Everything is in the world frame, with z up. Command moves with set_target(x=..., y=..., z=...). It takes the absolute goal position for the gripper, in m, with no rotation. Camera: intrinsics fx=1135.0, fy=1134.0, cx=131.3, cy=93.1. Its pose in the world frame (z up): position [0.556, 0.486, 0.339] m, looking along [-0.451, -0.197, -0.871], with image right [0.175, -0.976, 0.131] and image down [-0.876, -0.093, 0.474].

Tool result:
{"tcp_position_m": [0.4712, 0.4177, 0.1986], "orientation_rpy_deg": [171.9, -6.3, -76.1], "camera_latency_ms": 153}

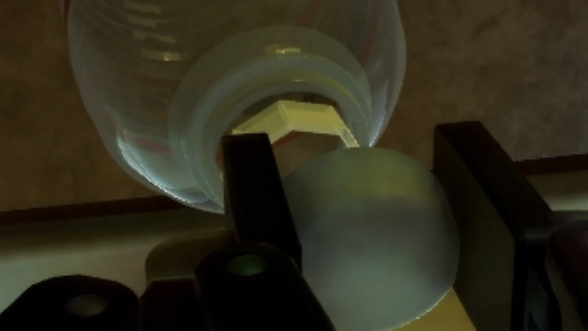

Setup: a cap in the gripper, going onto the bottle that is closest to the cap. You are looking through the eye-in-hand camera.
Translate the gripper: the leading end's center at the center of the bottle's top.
set_target(x=0.4710, y=0.4232, z=0.1881)
